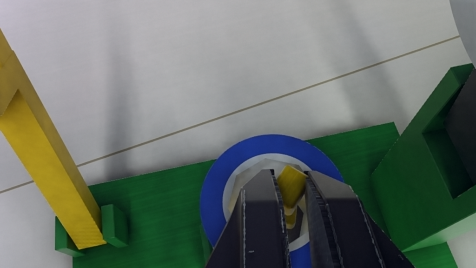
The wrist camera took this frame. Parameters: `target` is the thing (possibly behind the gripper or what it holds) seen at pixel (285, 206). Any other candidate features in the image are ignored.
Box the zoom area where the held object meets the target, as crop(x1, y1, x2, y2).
crop(250, 158, 360, 268)
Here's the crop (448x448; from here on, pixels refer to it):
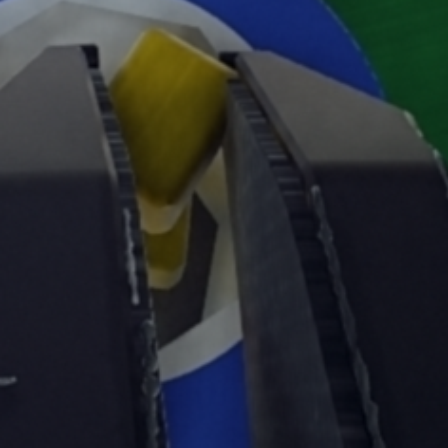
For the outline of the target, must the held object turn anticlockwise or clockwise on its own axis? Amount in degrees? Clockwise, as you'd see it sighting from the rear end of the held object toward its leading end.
25.1 degrees anticlockwise
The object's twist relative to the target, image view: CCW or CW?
CW
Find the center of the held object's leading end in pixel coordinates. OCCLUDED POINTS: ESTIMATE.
[152, 149]
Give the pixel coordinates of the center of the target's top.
[142, 199]
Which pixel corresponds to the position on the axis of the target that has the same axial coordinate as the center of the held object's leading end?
[158, 120]
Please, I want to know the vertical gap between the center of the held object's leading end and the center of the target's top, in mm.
20.4
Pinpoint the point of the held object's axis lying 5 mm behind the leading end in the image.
[157, 126]
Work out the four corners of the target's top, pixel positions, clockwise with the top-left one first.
[101, 128], [198, 140], [186, 272], [86, 258]
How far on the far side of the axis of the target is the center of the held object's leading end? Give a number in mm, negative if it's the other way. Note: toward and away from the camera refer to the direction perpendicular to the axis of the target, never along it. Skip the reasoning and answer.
-2.2
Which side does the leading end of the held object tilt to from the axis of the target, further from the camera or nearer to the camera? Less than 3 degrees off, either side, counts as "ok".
ok
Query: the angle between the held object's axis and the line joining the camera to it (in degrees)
17.9
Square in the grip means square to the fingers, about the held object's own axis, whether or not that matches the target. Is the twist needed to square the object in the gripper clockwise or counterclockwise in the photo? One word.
counterclockwise
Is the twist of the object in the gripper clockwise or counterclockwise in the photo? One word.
clockwise
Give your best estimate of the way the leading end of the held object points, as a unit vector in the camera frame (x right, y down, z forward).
[0.05, 0.44, 0.89]
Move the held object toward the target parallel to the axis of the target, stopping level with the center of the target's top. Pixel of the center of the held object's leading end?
[137, 224]
